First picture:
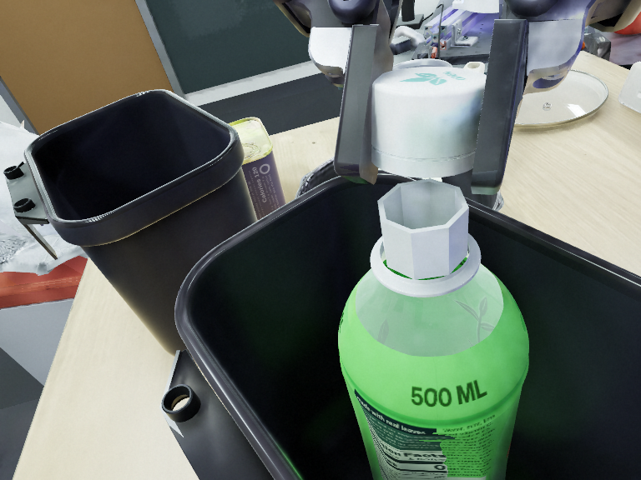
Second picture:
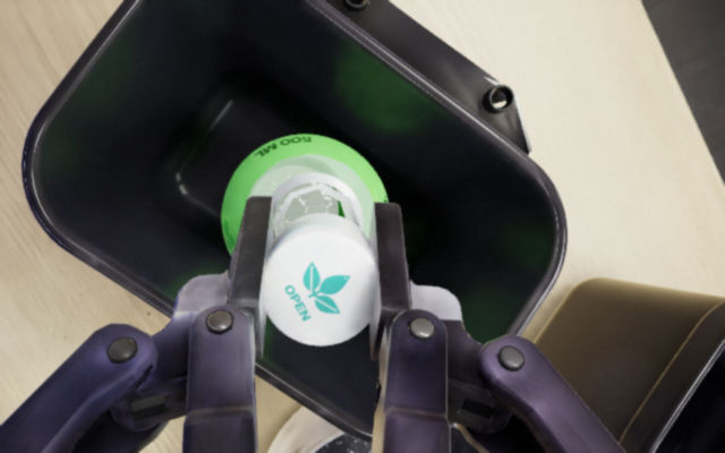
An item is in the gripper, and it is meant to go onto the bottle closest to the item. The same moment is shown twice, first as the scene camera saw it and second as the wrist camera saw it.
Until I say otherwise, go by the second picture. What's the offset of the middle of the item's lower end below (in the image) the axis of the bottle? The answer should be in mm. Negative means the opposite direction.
10.6
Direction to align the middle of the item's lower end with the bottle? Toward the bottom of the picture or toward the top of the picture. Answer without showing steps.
up
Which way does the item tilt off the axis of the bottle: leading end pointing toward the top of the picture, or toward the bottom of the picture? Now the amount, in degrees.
up, 10°
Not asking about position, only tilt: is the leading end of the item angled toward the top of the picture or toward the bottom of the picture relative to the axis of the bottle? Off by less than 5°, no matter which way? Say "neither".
up
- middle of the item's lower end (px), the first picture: (424, 156)
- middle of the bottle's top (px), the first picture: (421, 204)
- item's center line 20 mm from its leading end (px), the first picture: (429, 81)
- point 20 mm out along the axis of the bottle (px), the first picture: (417, 138)
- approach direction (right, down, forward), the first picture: [0.19, 0.75, 0.64]
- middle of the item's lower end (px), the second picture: (321, 265)
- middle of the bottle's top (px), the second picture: (318, 225)
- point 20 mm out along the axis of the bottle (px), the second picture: (324, 229)
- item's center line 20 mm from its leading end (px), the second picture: (321, 289)
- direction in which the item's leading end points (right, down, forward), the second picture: [-0.07, -0.23, 0.97]
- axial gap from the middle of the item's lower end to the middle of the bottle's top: 8.4 mm
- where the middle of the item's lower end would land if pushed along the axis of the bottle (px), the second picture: (319, 261)
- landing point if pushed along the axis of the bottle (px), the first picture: (425, 181)
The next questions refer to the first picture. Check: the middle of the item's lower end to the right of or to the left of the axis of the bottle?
right
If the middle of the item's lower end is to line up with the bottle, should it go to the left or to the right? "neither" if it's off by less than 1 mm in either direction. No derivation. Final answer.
left
